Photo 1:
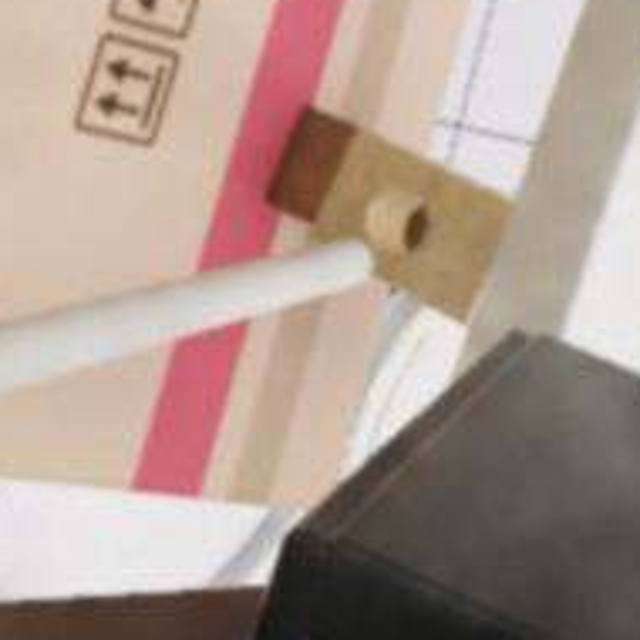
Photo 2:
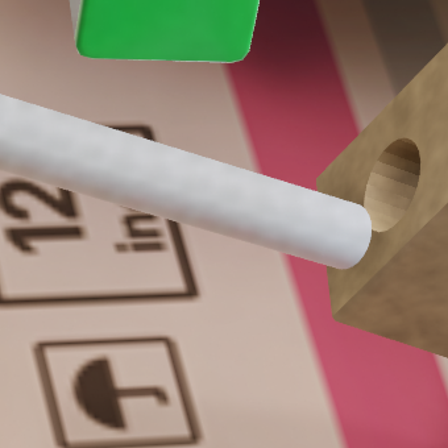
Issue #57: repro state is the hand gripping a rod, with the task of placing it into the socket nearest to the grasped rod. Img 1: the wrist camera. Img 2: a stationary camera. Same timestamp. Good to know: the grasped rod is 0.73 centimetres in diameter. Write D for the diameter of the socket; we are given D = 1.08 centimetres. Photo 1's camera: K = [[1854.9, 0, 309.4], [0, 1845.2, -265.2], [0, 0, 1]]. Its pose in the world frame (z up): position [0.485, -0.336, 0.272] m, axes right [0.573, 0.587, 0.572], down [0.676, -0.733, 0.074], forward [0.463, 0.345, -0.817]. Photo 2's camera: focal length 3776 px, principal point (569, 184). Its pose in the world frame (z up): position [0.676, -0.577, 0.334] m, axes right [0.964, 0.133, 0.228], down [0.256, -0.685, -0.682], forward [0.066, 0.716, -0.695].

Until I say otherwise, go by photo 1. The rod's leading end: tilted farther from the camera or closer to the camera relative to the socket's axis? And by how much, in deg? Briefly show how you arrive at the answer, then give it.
Leading end at (350, 261)
50 mm back along its center line: (204, 301)
If it were straight, that would be at (192, 216)
The difference has a component of 31.5 px closer to the camera
At about 6.36 px/mm, that's 31.5 / 6.36 = 5.0 mm
Its rear end leans asin(5.0 / 50) = 6° that way, so its leading end points farther from the camera
So: 6 degrees farther
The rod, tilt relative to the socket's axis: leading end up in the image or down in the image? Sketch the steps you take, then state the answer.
Leading end at (350, 261)
50 mm back along its center line: (204, 301)
If it were straight, that would be at (192, 216)
The difference has a component of 76.4 px down in the image
At about 7.67 px/mm, that's 76.4 / 7.67 = 10.0 mm
Its rear end leans asin(10.0 / 50) = 12° that way, so its leading end points up in the image
So: up
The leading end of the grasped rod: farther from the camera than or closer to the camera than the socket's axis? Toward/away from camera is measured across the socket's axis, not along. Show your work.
Photo 1: leading end at (350, 261), socket at (396, 221)
Photo 2: leading end at (347, 236), socket at (392, 184)
Let g be the gap along the axis, d the offset away from photo 1's camera, and s the offset downward in photo 1
s ≈ 8.0 mm
In photo 1 it looks 4.9 mm out along the axis: 0.43 g + 0.9 d - 0.03 s = 4.9
In photo 2 it looks 2.6 mm out along the axis: 0.87 g + 0.27 d - 0.41 s = 2.6
Solving: g = 5.9 mm, d = 2.9 mm
So: farther
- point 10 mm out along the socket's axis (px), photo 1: (369, 212)
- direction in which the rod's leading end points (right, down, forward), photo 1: [0.41, 0.15, 0.90]
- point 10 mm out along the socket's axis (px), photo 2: (316, 157)
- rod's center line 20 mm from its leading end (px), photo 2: (210, 195)
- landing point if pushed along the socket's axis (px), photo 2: (392, 251)
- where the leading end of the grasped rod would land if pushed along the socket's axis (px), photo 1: (366, 266)
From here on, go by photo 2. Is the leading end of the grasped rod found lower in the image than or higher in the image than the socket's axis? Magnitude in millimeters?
6.9 mm lower
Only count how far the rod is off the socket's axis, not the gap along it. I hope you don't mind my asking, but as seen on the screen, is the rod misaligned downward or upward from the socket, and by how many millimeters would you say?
Downward, 6.9 mm
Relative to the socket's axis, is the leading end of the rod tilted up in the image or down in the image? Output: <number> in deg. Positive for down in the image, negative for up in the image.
-2
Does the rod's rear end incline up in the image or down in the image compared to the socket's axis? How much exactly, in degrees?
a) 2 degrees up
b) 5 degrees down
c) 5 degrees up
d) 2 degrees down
d
